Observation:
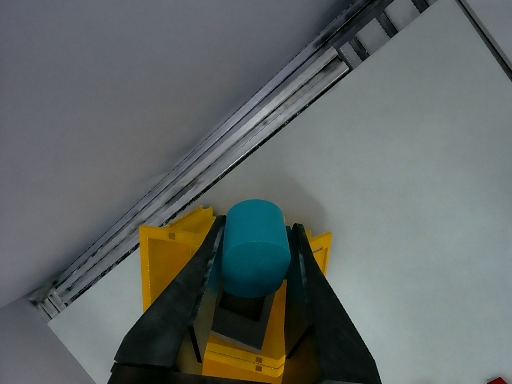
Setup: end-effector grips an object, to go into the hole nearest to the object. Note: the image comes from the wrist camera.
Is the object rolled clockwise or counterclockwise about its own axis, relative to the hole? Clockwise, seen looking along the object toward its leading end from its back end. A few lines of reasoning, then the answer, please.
Across its leading end, its midline runs from (239, 276) to (259, 276)
Matched to the hole, that would run from (239, 272) to (259, 279)
So it's rolled about 19° counterclockwise
Answer: Counterclockwise
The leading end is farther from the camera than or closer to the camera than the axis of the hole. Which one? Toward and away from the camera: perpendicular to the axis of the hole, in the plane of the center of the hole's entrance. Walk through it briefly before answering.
Leading end at (249, 276), hole at (243, 294)
Gap along the axis ≈ 64.3 mm
Pushed straight in, it lands at (244, 305)
Its miss has a component of 11.2 px closer to the camera
Scale that way ≈ 1.09 px/mm
Offset = 11.2 / 1.09 = 10.3 mm
Answer: Closer
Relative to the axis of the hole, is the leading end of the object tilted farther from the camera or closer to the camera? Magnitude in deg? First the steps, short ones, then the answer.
Leading end at (249, 276)
50 mm back along its center line: (256, 233)
If it were straight, that would be at (254, 239)
The difference has a component of 5.5 px farther from the camera
At about 1.43 px/mm, that's 5.5 / 1.43 = 3.8 mm
Its back end leans asin(3.8 / 50) = 4° that way, so its leading end points closer to the camera
Answer: Closer, 4 deg
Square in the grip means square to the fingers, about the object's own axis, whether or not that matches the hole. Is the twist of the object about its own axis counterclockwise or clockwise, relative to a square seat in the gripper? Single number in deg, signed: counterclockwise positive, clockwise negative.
6
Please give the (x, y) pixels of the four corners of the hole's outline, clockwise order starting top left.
(231, 270), (269, 283), (258, 322), (216, 305)
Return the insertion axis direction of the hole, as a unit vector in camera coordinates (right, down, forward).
[-0.09, 0.71, 0.70]
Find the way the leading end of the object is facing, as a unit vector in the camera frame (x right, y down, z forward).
[-0.10, 0.76, 0.64]
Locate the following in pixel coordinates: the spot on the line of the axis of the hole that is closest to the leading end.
(247, 263)
